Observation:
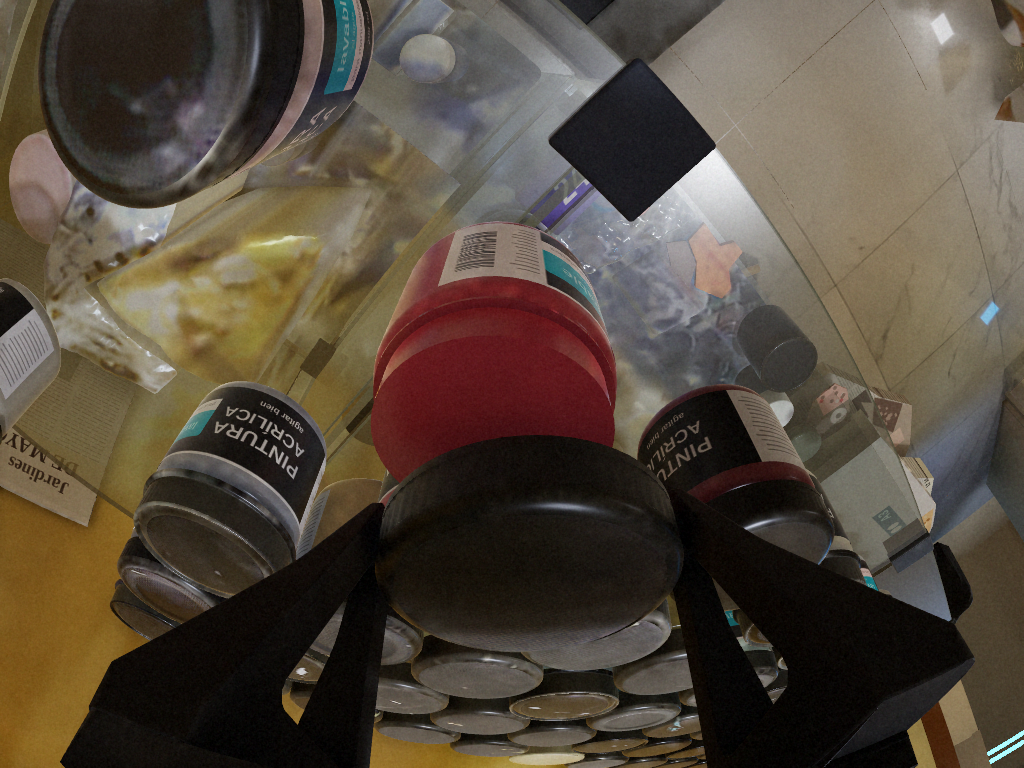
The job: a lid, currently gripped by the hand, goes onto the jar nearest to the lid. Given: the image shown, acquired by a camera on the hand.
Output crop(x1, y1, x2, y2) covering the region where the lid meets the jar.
crop(200, 308, 660, 768)
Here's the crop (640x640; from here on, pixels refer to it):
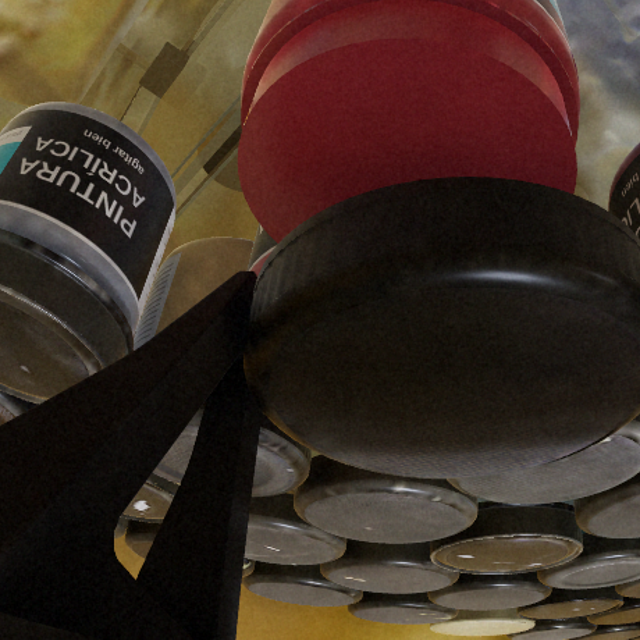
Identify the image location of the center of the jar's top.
(406, 186)
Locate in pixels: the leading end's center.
(456, 326)
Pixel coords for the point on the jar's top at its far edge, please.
(408, 292)
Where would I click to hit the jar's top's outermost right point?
(577, 186)
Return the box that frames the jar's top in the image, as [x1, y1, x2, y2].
[237, 38, 578, 291]
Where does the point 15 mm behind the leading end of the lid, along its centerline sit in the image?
(460, 402)
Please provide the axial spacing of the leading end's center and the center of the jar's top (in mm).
21.0 mm
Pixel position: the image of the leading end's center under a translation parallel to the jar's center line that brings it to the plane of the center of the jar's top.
(454, 237)
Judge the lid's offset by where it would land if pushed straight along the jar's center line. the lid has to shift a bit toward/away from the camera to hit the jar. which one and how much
toward, 13.3 mm
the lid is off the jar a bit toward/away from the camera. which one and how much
away, 13.3 mm
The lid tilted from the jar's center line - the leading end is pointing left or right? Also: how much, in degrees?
Left, 1°
